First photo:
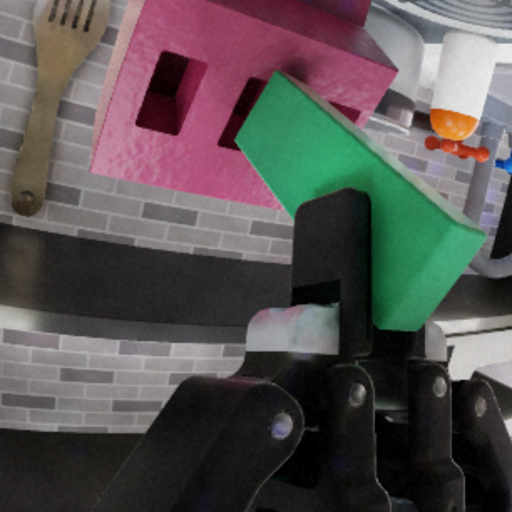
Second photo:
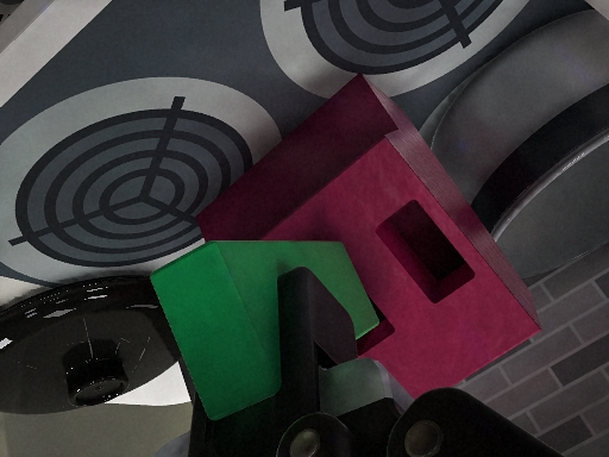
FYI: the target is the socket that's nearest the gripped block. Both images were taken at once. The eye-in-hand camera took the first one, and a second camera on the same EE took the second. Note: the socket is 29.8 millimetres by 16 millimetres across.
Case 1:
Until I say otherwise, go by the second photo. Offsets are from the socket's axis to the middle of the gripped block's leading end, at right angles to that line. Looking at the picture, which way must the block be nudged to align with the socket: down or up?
Down
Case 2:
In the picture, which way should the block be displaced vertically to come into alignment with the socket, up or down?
Down
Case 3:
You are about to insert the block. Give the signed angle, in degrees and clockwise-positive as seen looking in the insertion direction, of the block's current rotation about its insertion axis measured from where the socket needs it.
+11°
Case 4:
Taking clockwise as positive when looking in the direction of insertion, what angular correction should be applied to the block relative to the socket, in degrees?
-11°
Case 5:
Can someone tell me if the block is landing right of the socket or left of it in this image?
It's landing left of it.
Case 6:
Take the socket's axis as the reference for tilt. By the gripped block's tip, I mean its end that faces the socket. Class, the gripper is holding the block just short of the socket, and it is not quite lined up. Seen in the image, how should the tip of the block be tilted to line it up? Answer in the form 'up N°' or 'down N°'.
up 13°
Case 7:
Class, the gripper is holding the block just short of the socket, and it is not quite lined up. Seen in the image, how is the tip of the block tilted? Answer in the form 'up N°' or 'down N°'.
down 13°
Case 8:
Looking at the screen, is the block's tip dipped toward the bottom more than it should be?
Yes
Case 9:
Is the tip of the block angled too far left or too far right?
Too far right
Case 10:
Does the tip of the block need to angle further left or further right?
Further left
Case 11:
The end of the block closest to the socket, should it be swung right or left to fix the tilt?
It should be swung left.
